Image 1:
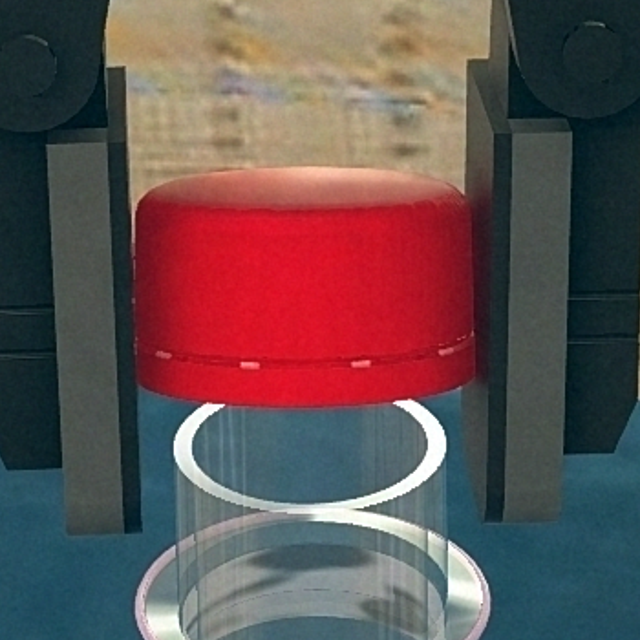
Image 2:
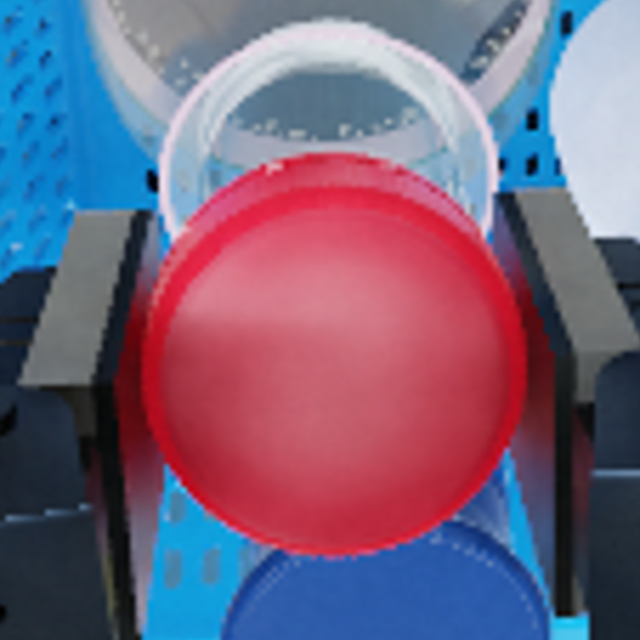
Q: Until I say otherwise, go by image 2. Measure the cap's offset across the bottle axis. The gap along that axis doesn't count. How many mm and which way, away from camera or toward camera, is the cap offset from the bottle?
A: 1 mm away from the camera.

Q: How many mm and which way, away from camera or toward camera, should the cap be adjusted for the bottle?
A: 1 mm toward the camera.

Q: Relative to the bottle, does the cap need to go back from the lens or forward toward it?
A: Forward toward the lens, 1 mm.

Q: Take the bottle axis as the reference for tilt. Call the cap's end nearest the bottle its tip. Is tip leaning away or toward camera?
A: away

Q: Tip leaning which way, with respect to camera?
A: Away from the camera.
